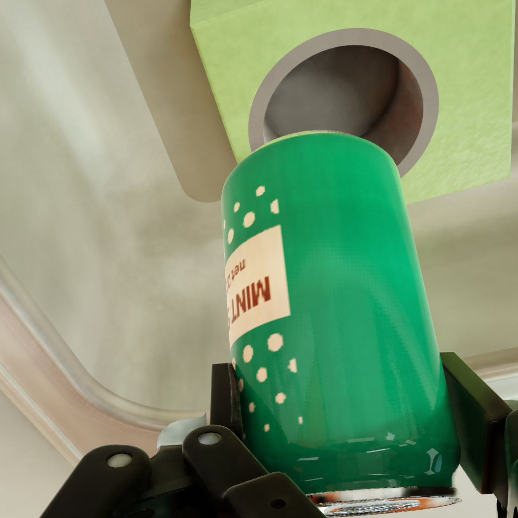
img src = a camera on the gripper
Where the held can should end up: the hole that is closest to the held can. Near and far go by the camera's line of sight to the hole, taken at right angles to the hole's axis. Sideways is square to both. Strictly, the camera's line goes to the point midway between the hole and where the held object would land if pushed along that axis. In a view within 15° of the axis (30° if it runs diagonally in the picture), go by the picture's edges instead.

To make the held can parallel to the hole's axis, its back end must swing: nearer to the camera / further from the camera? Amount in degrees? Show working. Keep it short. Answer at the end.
If it were straight, the held can would be seen about 33° from end-on
It's seen about 55° from end-on
Its back end leans 55 - 33 = 22° further from the camera, so its leading end points nearer to the camera
So: nearer, 22 degrees
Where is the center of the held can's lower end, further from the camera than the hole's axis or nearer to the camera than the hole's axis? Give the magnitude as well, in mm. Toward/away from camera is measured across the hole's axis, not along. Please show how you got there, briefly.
Leading end at (306, 178), hole at (342, 126)
Gap along the axis ≈ 42.5 mm
Pushed straight in, it lands at (292, 118)
Its miss has a component of 24.2 px nearer to the camera
Scale that way ≈ 2.33 px/mm
Offset = 24.2 / 2.33 = 10.4 mm
So: nearer, 10.4 mm
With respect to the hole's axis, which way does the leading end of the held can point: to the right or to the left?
right
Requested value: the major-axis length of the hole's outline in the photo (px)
166 px
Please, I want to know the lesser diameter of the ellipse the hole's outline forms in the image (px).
140 px
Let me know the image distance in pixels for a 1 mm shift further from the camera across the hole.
2.3
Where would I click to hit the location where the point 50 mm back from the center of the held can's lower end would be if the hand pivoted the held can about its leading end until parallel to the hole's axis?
(330, 279)
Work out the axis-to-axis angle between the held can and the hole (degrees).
22 degrees
